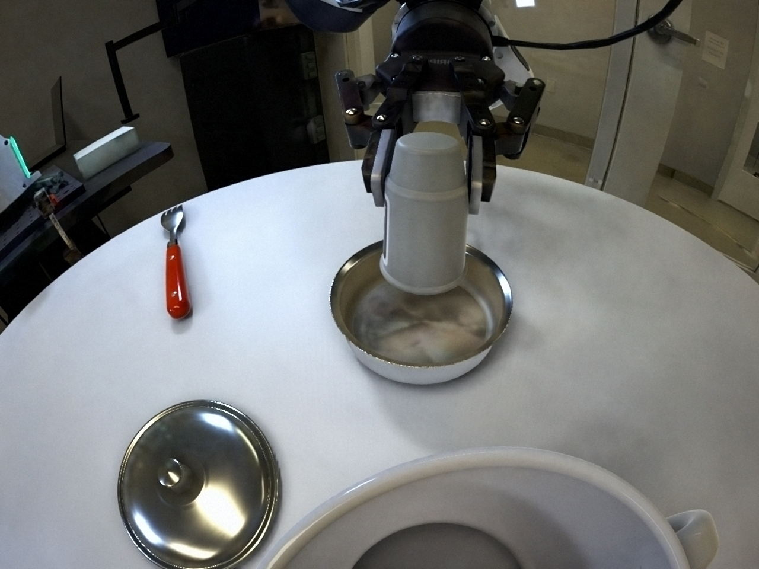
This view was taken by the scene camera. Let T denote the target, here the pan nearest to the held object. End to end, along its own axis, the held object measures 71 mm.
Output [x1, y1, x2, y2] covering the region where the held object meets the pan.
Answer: [240, 60, 670, 490]
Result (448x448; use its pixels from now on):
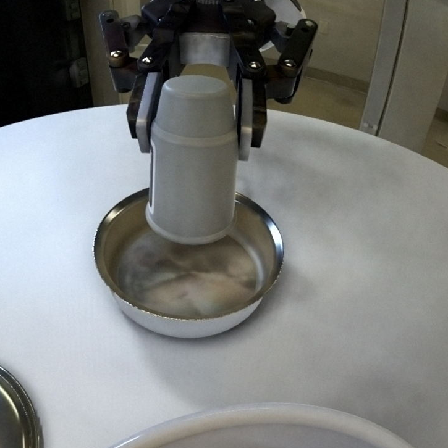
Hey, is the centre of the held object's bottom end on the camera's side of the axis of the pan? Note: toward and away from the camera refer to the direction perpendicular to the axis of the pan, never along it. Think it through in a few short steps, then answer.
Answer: Bottom at [190, 215], pan at [189, 238]
Gap along the axis ≈ 8.4 mm
Pushed straight in, it lands at [190, 227]
Its miss has a component of 10.5 px away from the camera
Scale that way ≈ 1.33 px/mm
Offset = 10.5 / 1.33 = 7.9 mm
Final answer: no
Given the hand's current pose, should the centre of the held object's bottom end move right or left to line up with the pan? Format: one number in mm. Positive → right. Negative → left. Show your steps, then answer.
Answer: Bottom at [190, 215], pan at [189, 238]
Gap along the axis ≈ 8.4 mm
Pushed straight in, it lands at [190, 227]
Its miss has a component of 0.9 px right
Scale that way ≈ 1.91 px/mm
Offset = 0.9 / 1.91 = 0.5 mm
Final answer: -0.5
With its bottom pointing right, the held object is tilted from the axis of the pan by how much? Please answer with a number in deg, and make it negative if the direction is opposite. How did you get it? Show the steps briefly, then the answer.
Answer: Bottom at [190, 215]
50 mm back along its center line: [195, 126]
If it were straight, that would be at [193, 128]
The difference has a component of 2.1 px right
At about 2.32 px/mm, that's 2.1 / 2.32 = 0.9 mm
Its tail end leans asin(0.9 / 50) = 1° that way, so its bottom points left
Final answer: -1
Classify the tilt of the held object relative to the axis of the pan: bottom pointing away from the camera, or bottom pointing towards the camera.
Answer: towards
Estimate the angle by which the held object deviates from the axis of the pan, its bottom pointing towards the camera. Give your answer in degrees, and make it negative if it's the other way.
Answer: 2
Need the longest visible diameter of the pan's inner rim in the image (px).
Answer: 185 px
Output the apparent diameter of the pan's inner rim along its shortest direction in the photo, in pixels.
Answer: 133 px
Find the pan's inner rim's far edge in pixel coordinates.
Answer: [191, 183]
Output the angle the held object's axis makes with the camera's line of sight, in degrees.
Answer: 51°
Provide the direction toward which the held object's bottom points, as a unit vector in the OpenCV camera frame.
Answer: [0.03, 0.74, 0.67]
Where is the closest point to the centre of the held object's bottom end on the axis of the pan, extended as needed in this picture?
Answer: [189, 226]
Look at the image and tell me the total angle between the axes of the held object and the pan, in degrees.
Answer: 2°
